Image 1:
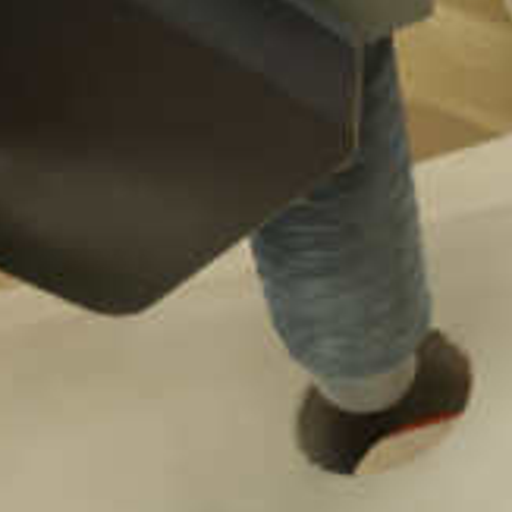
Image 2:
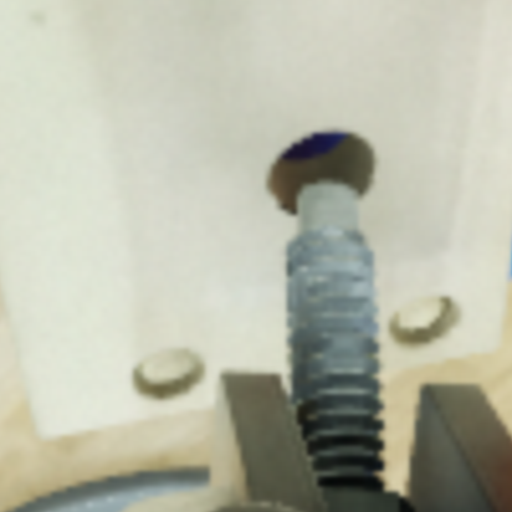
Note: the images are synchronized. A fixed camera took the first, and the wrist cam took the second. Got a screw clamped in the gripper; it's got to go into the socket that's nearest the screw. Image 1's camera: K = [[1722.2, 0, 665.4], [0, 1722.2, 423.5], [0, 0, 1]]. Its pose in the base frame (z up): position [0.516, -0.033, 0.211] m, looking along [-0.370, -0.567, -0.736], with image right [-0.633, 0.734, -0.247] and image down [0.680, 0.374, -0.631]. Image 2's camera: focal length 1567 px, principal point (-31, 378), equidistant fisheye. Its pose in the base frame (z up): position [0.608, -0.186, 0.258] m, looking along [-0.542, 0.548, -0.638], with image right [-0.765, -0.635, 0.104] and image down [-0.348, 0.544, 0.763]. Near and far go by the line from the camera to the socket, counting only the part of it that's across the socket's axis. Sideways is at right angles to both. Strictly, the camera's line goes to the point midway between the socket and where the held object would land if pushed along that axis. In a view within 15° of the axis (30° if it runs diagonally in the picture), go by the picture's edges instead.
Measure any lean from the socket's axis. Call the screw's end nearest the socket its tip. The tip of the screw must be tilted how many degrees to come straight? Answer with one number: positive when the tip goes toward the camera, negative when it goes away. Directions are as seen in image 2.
-11.2°

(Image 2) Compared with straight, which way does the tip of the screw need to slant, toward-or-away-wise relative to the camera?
Away from the camera

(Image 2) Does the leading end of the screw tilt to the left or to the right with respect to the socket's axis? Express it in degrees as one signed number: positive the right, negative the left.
+15.1

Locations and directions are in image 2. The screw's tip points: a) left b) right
b

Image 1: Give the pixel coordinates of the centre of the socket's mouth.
(382, 399)

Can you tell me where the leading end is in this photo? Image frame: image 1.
(366, 373)

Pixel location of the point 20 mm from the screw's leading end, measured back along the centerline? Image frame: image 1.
(329, 203)

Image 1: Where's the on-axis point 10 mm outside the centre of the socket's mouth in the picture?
(330, 309)

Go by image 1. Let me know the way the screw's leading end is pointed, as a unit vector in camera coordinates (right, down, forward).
[-0.03, 0.52, 0.86]

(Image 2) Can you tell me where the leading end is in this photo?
(326, 195)

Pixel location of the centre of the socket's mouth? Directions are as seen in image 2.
(323, 174)

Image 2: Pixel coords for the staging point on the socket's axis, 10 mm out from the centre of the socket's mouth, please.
(344, 230)

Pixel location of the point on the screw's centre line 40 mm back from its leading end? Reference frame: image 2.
(339, 503)

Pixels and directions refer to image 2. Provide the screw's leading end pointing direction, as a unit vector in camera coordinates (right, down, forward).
[0.06, -0.91, 0.40]

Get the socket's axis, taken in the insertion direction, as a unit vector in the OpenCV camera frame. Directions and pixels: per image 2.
[-0.10, -0.76, 0.64]

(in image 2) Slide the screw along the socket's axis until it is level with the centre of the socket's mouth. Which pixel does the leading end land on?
(319, 175)

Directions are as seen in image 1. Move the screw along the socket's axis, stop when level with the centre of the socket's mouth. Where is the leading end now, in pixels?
(383, 403)

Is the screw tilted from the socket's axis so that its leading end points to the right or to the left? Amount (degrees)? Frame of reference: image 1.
Left, 9.6°

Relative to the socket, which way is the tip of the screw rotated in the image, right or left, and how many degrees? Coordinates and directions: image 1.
Left, 9.6 degrees
